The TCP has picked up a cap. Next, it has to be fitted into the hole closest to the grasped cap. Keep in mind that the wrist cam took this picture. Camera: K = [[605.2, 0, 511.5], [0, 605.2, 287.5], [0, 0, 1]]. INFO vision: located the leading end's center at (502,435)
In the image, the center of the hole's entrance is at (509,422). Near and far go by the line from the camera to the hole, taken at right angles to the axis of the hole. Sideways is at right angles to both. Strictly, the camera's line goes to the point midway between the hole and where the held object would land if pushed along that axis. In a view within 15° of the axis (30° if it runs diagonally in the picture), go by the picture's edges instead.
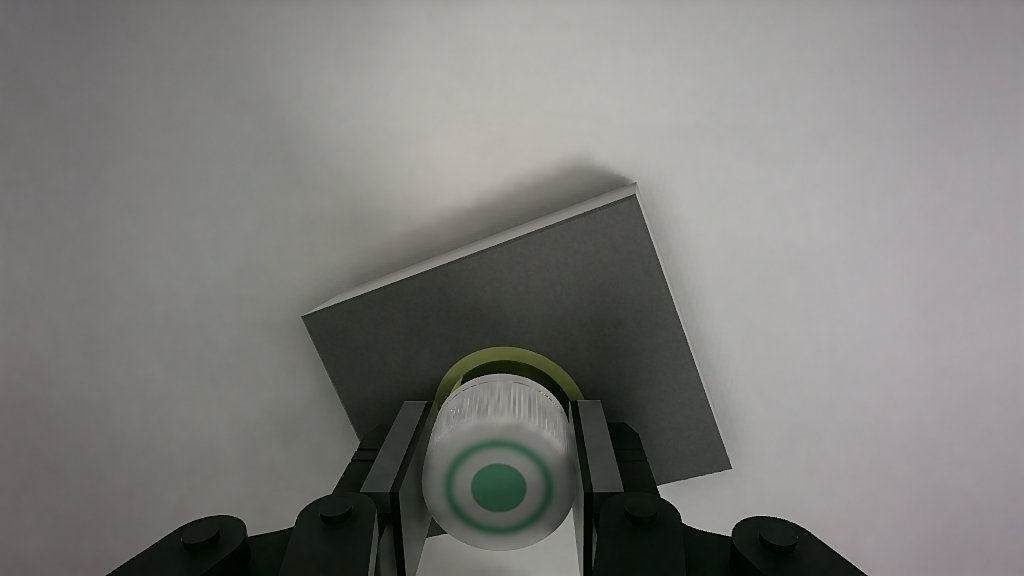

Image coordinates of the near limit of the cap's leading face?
(526,377)
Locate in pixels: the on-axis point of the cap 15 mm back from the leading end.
(499,474)
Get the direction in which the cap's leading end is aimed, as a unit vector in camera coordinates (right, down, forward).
[0.02, -0.29, 0.96]
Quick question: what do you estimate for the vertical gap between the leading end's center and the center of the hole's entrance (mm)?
12.7 mm
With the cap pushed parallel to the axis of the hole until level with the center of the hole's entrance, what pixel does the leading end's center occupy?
(513,409)
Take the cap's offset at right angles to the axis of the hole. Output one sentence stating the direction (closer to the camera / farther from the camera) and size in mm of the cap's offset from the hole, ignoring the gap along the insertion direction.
The cap is 3.6 mm closer to the camera.
